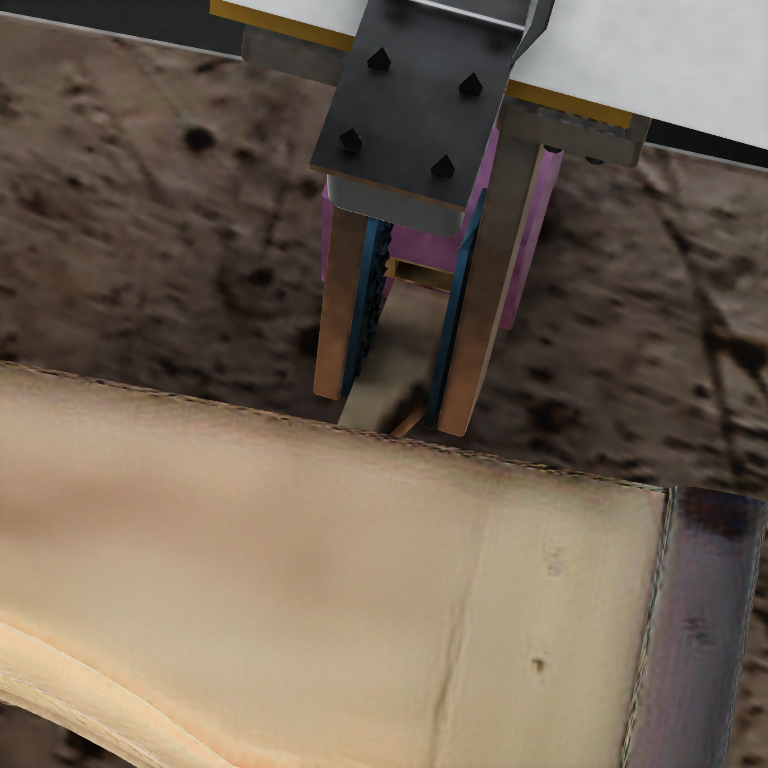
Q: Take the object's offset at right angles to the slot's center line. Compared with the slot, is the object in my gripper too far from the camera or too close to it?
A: It's too far from the camera.
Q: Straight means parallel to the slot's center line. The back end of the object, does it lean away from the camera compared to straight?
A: No
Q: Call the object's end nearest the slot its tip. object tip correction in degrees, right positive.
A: -3
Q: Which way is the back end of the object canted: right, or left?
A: It's canted left.
